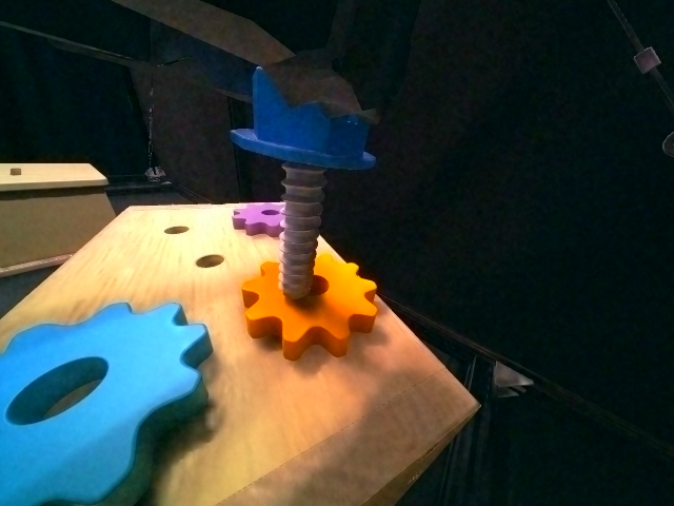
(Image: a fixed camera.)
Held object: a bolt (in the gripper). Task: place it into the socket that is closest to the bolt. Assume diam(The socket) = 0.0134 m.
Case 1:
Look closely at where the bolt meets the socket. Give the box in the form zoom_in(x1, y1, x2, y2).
zoom_in(210, 160, 400, 350)
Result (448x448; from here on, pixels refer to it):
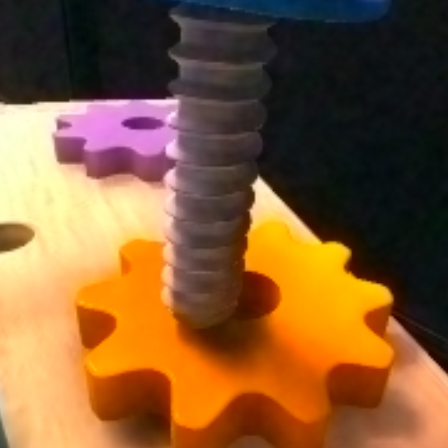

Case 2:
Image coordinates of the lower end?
(204, 304)

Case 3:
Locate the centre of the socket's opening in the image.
(242, 293)

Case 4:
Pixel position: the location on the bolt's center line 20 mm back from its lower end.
(214, 195)

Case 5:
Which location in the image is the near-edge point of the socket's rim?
(243, 319)

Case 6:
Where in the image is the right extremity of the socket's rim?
(281, 293)

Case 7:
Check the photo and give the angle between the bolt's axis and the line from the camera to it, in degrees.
46.7

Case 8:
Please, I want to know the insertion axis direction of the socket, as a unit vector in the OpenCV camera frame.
[-0.10, 0.87, 0.48]

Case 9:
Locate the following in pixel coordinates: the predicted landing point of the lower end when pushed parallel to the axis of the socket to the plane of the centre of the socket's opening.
(204, 312)

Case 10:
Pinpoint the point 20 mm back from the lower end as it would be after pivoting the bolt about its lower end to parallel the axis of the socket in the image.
(205, 190)

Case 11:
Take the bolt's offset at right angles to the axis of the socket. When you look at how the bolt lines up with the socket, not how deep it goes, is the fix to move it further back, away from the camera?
Yes

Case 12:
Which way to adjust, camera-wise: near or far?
Far.

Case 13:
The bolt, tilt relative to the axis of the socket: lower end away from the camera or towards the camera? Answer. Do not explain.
Away

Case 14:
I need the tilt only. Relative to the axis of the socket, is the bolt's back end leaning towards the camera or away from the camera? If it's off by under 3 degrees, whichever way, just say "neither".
Towards

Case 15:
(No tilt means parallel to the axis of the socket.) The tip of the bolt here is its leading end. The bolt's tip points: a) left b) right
a

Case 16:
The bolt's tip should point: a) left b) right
b

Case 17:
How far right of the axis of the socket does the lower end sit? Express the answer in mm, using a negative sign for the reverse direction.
-6

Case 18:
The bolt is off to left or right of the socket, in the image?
Left

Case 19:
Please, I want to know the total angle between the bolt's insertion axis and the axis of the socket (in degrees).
5.4
